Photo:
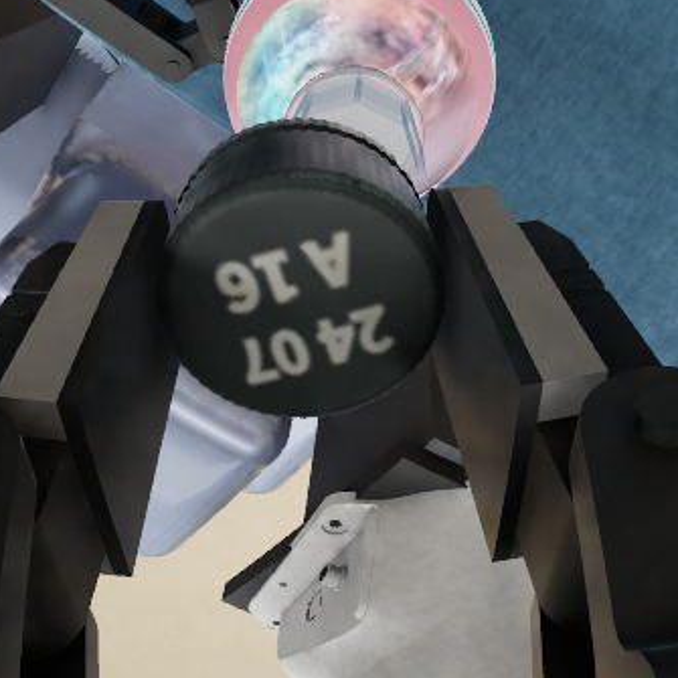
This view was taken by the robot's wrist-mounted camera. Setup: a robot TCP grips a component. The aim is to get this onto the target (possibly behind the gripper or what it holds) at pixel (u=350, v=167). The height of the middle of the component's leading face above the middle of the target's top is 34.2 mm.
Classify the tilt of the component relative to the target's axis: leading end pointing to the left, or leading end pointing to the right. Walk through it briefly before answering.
Leading end at [299, 236]
10 mm back along its center line: [300, 272]
If it were straight, that would be at [289, 277]
The difference has a component of 9.5 px to the right
At about 9.0 px/mm, that's 9.5 / 9.0 = 1.1 mm
Its tail end leans asin(1.1 / 10) = 6° that way, so its leading end points to the left
Final answer: left
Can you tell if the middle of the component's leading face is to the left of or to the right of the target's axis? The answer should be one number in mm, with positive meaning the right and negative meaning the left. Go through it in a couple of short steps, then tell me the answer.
Leading end at [299, 236], target at [350, 167]
Gap along the axis ≈ 34.2 mm
Pushed straight on, it lands at [321, 141]
Its miss has a component of 32.4 px to the left
Scale that way ≈ 5.95 px/mm
Offset = 32.4 / 5.95 = 5.4 mm
Final answer: -5.4
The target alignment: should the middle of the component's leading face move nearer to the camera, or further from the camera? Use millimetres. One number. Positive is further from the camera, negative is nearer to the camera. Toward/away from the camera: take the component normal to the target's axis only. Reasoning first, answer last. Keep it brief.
Leading end at [299, 236], target at [350, 167]
Gap along the axis ≈ 34.2 mm
Pushed straight on, it lands at [321, 141]
Its miss has a component of 20.9 px nearer to the camera
Scale that way ≈ 5.49 px/mm
Offset = 20.9 / 5.49 = 3.8 mm
Final answer: 3.8
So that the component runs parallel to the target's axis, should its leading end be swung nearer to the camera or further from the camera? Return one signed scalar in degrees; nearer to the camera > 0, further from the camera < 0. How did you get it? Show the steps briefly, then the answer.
If it were straight, the component would be seen about 29° from end-on
It's seen about 25° from end-on
Its tail end leans 29 - 25 = 4° nearer to the camera, so its leading end points further from the camera
Final answer: 4
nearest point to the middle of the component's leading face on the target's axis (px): [338, 269]
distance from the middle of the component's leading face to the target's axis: 6.6 mm
